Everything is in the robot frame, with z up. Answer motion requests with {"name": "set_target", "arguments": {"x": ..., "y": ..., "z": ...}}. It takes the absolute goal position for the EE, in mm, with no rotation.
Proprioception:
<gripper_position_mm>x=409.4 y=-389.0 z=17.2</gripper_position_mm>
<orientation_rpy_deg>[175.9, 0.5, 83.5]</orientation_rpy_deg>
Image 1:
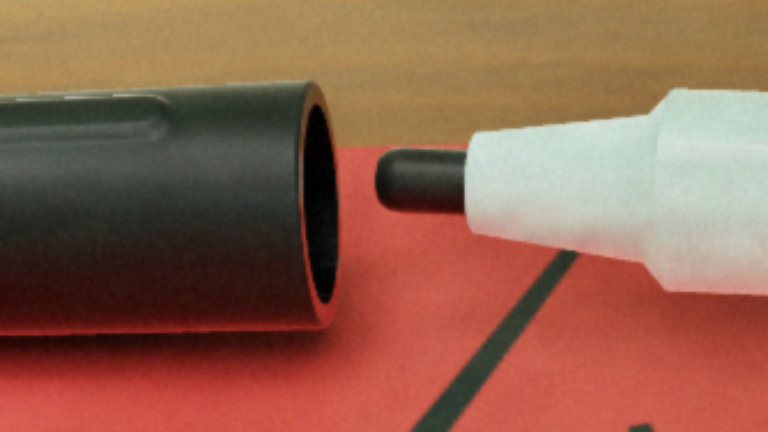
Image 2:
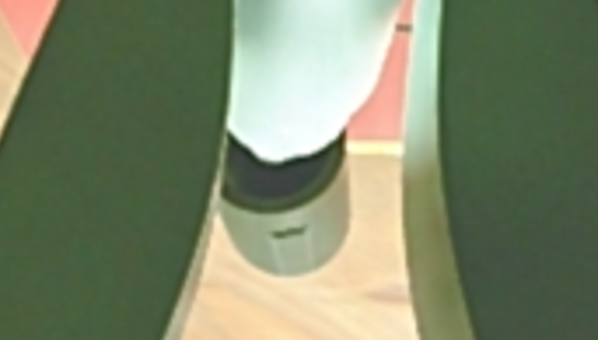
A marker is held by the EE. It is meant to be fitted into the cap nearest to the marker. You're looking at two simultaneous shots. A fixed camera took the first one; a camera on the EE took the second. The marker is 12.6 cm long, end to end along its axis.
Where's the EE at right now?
x=409.4 y=-389.0 z=17.2
